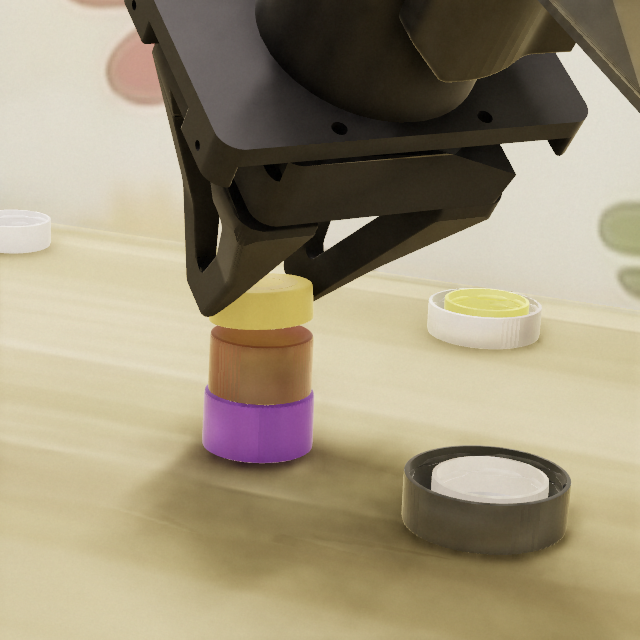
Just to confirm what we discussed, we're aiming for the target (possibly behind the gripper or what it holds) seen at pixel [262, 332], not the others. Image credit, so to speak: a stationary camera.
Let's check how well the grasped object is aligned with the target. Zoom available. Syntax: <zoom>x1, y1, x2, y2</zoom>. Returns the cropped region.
<zoom>180, 230, 370, 420</zoom>
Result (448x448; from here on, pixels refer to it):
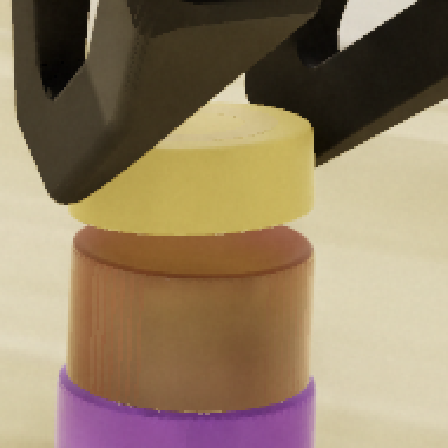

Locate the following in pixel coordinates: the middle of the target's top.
(193, 240)

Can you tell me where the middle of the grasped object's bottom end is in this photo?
(191, 208)

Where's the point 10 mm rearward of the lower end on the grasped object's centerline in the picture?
(189, 125)

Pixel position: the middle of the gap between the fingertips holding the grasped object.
(161, 146)

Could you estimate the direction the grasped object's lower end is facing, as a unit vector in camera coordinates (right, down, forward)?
[0.02, 0.98, 0.22]

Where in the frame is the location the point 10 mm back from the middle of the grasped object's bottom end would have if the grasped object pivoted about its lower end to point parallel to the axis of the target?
(194, 127)

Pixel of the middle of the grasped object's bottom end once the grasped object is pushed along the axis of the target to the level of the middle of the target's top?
(190, 242)

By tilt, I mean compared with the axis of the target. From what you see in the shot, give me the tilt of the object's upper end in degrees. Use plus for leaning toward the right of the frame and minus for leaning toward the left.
-3°

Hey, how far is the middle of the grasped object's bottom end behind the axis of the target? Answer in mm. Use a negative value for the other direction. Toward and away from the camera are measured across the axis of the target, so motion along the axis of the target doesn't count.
-0.9

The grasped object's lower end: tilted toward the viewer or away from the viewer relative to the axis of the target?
toward

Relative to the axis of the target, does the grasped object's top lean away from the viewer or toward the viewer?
away
